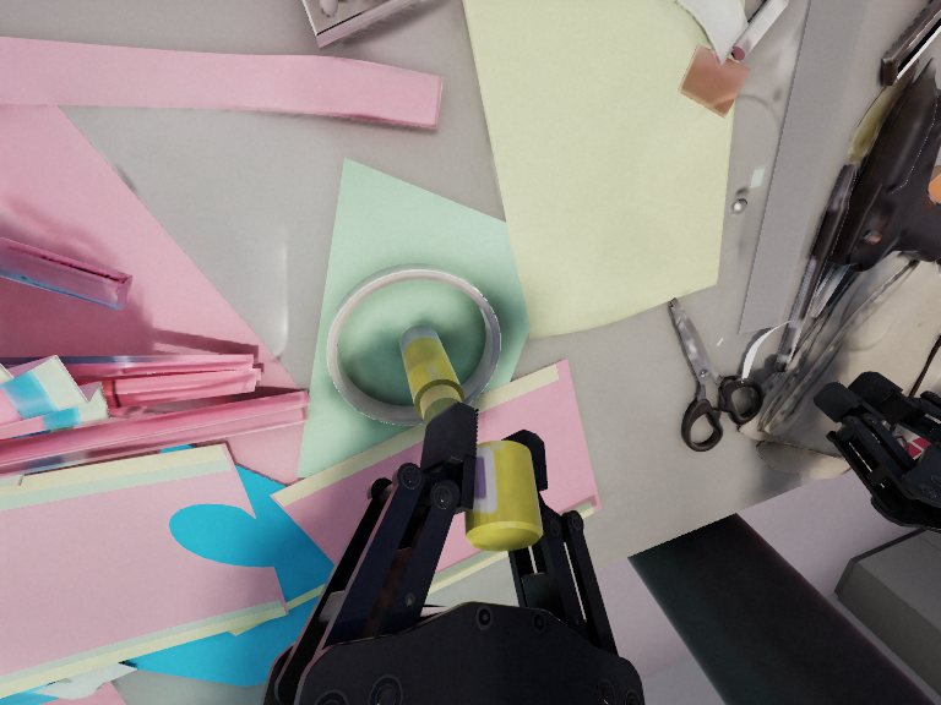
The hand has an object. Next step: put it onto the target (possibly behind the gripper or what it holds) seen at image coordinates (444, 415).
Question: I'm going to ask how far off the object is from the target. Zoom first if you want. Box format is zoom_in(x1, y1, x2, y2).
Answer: zoom_in(400, 330, 650, 580)
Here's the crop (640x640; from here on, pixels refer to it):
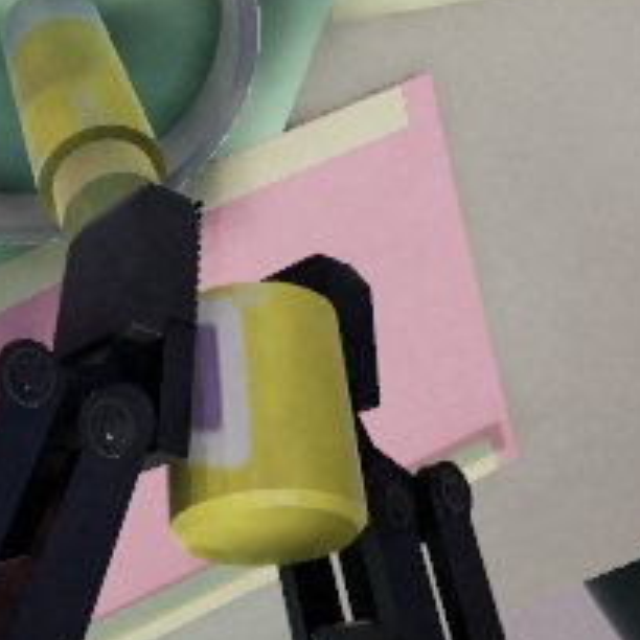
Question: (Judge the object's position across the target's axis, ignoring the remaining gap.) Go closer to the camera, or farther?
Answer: Farther.
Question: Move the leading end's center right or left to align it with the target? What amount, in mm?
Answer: Left, 11 mm
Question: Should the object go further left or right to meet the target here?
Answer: left
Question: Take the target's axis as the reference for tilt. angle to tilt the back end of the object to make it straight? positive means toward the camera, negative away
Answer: +15°
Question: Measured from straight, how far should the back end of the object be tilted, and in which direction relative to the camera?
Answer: 15°, toward the camera
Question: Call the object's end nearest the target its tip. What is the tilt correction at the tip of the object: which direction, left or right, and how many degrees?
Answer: Left, 17°
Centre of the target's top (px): x=115, y=217
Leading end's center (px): x=249, y=326
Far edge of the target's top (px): x=132, y=256
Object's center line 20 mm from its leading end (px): x=265, y=498
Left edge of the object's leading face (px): x=164, y=337
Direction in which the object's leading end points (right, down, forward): [-0.04, -0.73, 0.68]
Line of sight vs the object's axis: 62°
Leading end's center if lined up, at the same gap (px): x=174, y=387
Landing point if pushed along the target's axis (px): x=175, y=166
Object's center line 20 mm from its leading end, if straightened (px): x=311, y=458
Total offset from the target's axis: 12 mm
